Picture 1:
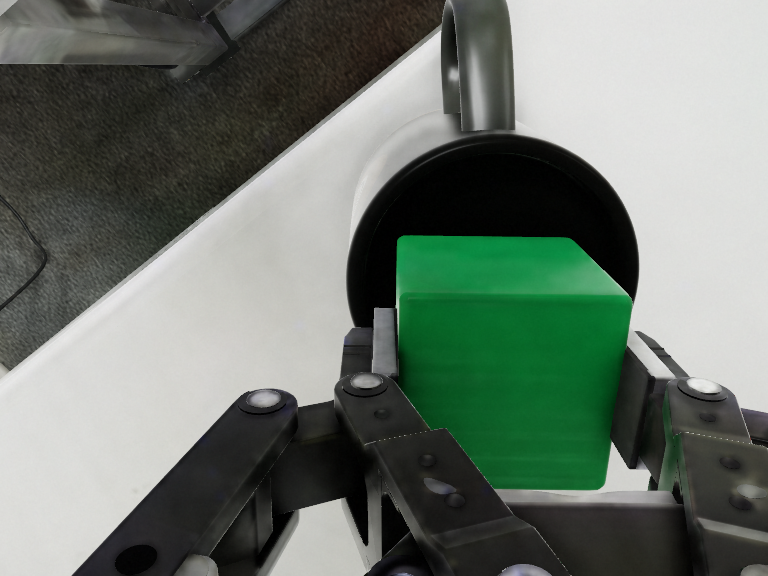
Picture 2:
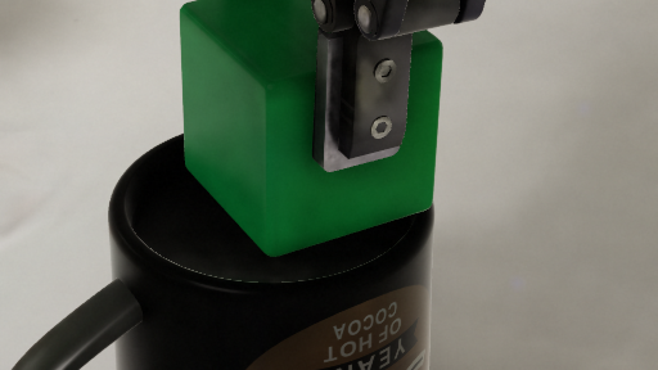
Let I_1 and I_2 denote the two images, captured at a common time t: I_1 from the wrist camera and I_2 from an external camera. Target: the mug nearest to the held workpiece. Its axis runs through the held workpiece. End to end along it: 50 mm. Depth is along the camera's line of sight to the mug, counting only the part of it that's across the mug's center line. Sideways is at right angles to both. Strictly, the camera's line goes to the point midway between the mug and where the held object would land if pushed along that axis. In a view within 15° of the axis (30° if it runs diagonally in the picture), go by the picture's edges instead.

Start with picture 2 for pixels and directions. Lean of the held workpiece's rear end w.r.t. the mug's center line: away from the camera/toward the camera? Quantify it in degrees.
0 degrees

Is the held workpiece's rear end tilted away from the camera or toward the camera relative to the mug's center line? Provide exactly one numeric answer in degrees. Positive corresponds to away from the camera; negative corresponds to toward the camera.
0

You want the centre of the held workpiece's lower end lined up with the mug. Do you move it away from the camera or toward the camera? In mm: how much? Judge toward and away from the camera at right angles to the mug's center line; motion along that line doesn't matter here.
toward, 1 mm

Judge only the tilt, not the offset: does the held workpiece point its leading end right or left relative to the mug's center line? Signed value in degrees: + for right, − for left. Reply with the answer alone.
-1

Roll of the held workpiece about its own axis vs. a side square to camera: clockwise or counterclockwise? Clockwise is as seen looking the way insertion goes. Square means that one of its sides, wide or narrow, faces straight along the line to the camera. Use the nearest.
counterclockwise
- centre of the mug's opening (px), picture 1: (493, 286)
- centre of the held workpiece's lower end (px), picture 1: (479, 315)
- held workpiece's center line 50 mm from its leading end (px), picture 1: (509, 401)
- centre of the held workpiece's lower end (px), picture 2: (306, 188)
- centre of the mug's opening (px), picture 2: (271, 195)
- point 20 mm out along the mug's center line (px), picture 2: (271, 131)
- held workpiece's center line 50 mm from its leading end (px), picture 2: (310, 20)
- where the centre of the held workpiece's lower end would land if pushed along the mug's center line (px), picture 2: (306, 194)
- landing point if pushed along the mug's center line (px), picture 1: (478, 313)
